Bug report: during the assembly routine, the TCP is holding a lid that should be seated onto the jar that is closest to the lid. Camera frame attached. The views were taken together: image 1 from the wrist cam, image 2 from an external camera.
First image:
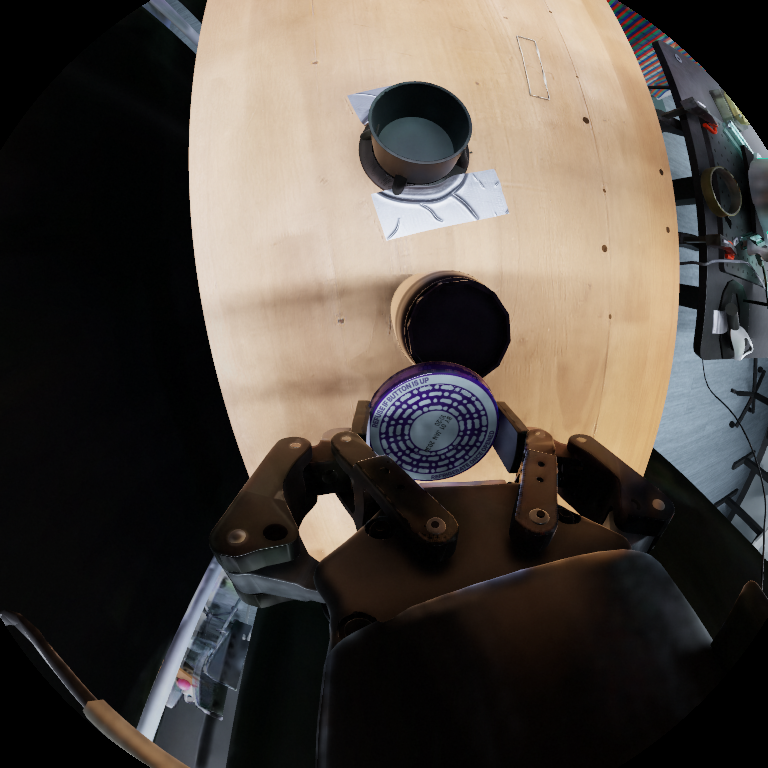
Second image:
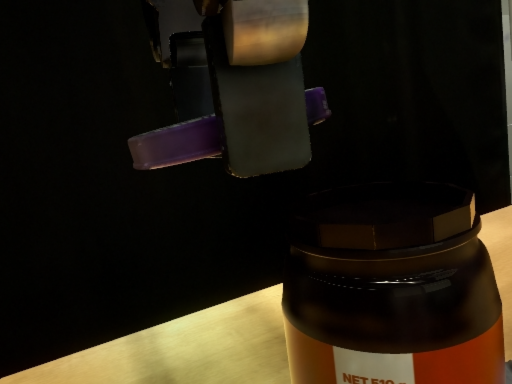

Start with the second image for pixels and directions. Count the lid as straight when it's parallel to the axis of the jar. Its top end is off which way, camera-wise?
Toward the camera.

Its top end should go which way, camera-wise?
Away from the camera.

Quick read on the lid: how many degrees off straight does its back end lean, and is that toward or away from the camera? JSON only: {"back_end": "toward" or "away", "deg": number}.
{"back_end": "toward", "deg": 2.8}

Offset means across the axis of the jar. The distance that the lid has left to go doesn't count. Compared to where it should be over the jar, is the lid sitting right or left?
left

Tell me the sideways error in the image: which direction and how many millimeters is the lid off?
Left, 44 mm

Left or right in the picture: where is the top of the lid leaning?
Left

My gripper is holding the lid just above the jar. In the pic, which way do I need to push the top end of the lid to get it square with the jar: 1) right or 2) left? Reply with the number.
1

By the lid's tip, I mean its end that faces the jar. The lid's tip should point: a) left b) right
a
